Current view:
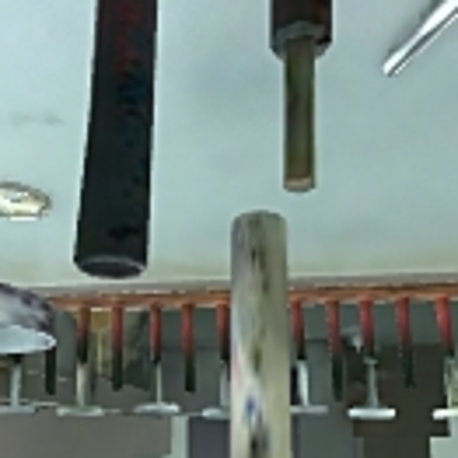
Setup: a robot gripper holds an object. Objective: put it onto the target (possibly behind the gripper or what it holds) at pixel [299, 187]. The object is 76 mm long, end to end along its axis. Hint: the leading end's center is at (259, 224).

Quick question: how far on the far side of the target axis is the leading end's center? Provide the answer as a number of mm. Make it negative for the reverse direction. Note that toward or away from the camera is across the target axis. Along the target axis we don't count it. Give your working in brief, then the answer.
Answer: Leading end at (259, 224), target at (299, 187)
Gap along the axis ≈ 12.9 mm
Pushed straight on, it lands at (258, 171)
Its miss has a component of 18.9 px to the near side
Scale that way ≈ 1.92 px/mm
Offset = 18.9 / 1.92 = 9.8 mm
Final answer: -9.8
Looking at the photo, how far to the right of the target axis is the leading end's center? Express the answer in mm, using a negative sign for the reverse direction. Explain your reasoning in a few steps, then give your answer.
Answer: Leading end at (259, 224), target at (299, 187)
Gap along the axis ≈ 12.9 mm
Pushed straight on, it lands at (258, 171)
Its miss has a component of 40.8 px left
Scale that way ≈ 4.22 px/mm
Offset = 40.8 / 4.22 = 9.7 mm
Final answer: -9.7
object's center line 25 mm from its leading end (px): (259, 330)
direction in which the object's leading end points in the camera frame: [0.01, -0.96, 0.27]
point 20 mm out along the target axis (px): (302, 265)
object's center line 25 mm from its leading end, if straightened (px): (261, 333)
